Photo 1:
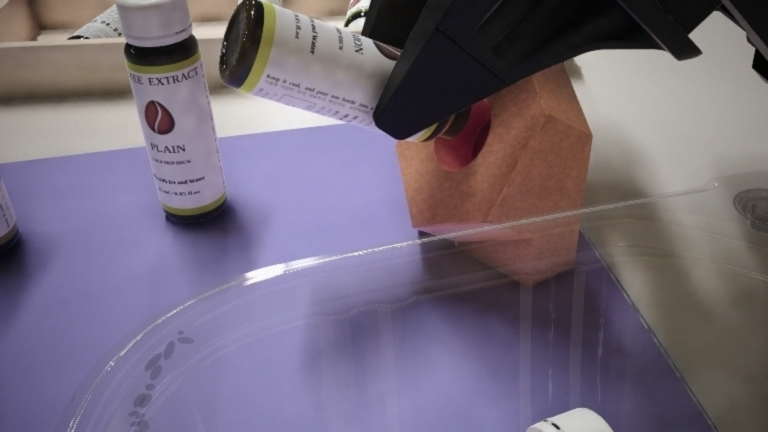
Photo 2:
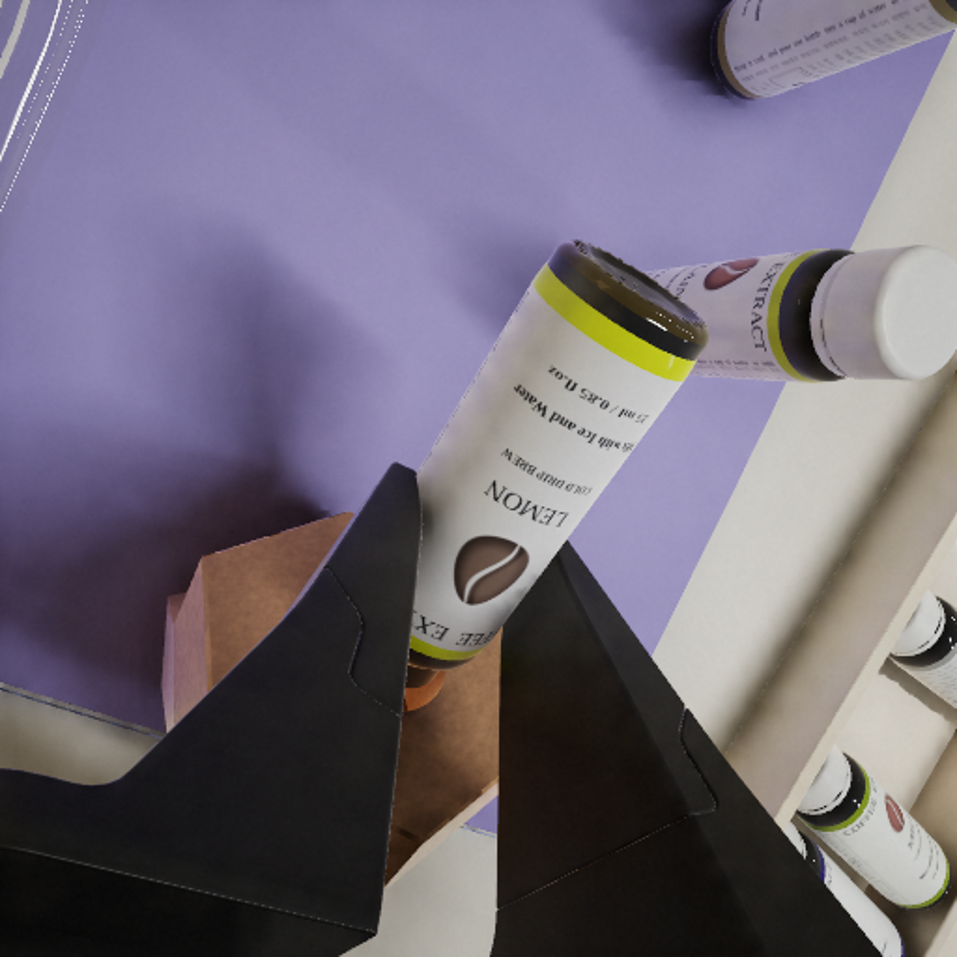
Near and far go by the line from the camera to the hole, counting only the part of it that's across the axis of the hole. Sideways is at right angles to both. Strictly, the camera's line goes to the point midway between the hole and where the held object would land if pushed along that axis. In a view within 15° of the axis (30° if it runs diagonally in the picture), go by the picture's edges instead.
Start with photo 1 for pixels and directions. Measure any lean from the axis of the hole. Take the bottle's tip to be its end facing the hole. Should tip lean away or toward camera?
away
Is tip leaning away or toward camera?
toward
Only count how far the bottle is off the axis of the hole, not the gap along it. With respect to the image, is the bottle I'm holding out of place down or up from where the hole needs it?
up
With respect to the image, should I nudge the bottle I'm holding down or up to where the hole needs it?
down
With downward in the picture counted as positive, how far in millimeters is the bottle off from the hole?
-4.5 mm
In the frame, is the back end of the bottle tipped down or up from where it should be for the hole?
down
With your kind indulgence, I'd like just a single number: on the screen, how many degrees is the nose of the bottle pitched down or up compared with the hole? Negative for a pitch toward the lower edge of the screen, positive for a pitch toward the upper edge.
+5°
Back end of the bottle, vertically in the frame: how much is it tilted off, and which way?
5°, down
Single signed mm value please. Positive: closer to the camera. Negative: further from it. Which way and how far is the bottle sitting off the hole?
1.4
